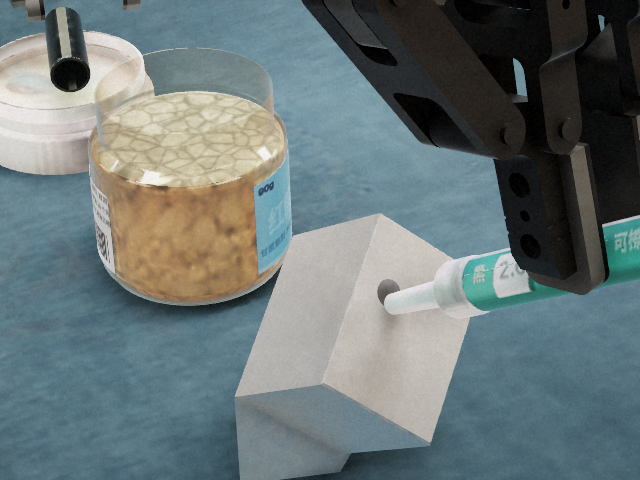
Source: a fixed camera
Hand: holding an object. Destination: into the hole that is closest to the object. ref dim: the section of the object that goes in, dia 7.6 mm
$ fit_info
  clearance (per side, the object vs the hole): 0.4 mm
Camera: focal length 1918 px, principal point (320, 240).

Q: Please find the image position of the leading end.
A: (392, 304)
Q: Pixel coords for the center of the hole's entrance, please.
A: (389, 293)
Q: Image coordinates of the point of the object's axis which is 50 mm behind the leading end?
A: (502, 279)
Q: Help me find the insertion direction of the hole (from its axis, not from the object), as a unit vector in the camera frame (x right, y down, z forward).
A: [-0.57, 0.14, 0.81]
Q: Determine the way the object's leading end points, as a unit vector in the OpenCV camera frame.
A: [-0.54, 0.16, 0.83]
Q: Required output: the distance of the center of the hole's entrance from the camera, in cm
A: 54.3 cm
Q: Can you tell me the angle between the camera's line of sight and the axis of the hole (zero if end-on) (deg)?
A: 37 degrees
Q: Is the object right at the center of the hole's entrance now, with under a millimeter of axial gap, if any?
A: Yes
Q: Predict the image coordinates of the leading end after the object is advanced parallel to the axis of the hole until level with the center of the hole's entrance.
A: (390, 304)
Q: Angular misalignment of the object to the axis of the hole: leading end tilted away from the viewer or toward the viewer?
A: Away
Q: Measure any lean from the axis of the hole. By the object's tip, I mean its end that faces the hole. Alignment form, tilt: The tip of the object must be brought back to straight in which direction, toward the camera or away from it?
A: The tip must be brought back 2° toward the camera.
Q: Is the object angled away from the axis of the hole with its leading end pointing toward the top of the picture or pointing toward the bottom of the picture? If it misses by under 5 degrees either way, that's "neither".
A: neither
